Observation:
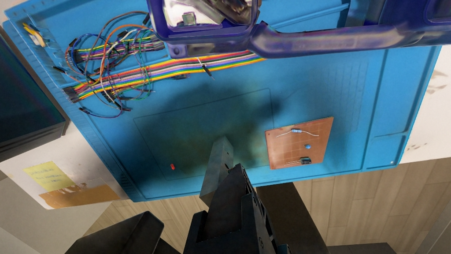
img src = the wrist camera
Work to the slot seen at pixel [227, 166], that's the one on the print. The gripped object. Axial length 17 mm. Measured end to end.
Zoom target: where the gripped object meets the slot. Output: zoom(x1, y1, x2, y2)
zoom(170, 120, 270, 220)
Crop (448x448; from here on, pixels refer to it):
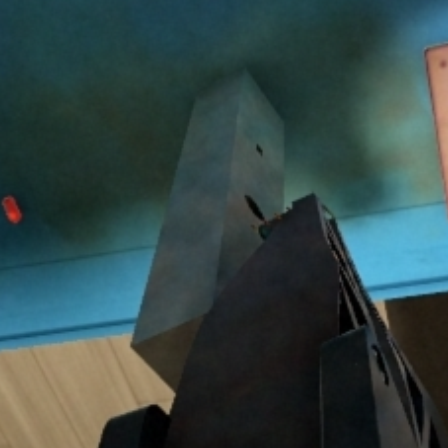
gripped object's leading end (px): (259, 238)
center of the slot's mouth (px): (255, 209)
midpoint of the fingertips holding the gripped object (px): (288, 218)
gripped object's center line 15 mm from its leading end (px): (317, 209)
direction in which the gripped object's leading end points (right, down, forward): [-0.87, 0.48, 0.11]

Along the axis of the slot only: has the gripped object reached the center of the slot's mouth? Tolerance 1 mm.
yes
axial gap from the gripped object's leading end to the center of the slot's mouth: 1 mm
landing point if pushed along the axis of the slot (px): (256, 239)
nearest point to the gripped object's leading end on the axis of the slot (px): (258, 208)

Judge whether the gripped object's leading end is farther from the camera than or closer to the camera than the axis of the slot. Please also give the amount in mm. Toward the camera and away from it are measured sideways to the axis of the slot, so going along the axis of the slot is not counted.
closer, 7 mm

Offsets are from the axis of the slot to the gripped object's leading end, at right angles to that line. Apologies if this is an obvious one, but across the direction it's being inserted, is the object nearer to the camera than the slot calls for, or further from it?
nearer

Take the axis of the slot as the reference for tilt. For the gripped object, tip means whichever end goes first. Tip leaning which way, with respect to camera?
Toward the camera.

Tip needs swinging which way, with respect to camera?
Away from the camera.
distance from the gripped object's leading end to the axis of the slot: 9 mm
